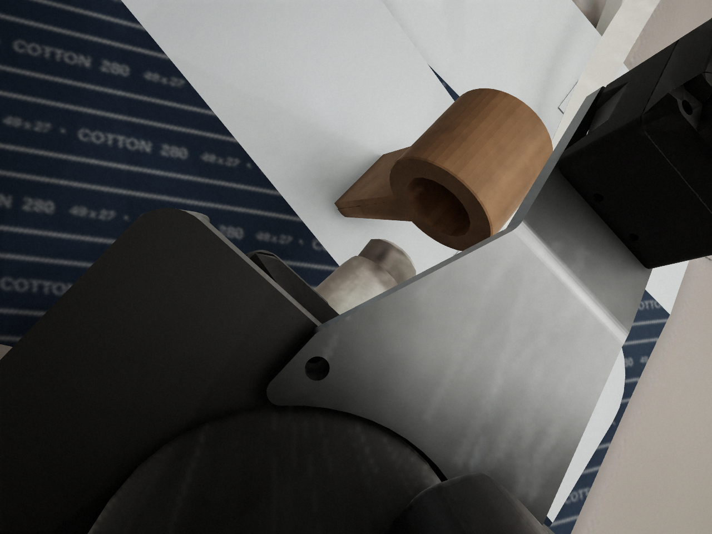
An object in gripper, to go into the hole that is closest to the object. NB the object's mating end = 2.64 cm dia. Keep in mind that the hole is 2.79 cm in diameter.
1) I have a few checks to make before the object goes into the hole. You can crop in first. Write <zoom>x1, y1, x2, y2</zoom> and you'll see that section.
<zoom>310, 120, 540, 350</zoom>
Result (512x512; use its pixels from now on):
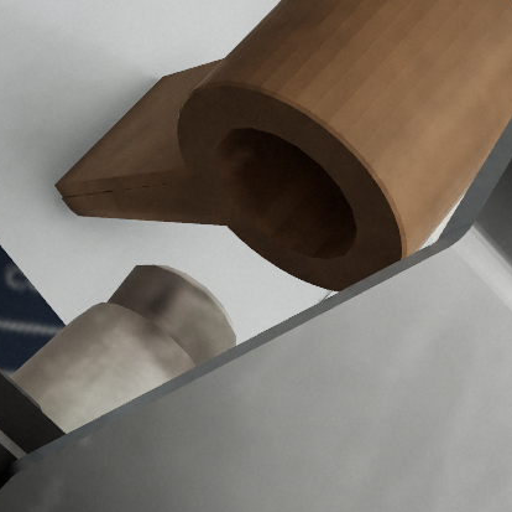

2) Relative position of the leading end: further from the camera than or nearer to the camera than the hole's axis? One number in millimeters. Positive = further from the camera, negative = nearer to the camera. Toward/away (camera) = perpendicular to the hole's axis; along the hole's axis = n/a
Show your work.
Leading end at (188, 304), hole at (282, 195)
Gap along the axis ≈ 18.9 mm
Pushed straight in, it lands at (255, 229)
Its miss has a component of 43.8 px further from the camera
Scale that way ≈ 2.88 px/mm
Offset = 43.8 / 2.88 = 15.2 mm
So: 15.2

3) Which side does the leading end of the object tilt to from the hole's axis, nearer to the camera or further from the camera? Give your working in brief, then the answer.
If it were straight, the object would be seen about 68° from end-on
It's seen about 65° from end-on
Its rear end leans 68 - 65 = 3° nearer to the camera, so its leading end points further from the camera
So: Further

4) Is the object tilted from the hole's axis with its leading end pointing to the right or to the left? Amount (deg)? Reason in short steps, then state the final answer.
Leading end at (188, 304)
20 mm back along its center line: (118, 389)
If it were straight, that would be at (113, 388)
The difference has a component of 3.9 px to the right
At about 6.08 px/mm, that's 3.9 / 6.08 = 0.6 mm
Its rear end leans asin(0.6 / 20) = 2° that way, so its leading end points to the left
So: Left, 2°

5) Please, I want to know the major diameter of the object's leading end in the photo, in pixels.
123 px

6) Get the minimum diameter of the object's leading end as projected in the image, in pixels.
53 px

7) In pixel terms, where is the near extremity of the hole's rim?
(314, 160)

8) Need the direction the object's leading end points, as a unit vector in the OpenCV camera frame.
[0.61, -0.71, 0.36]

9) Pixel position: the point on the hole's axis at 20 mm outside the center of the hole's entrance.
(207, 280)
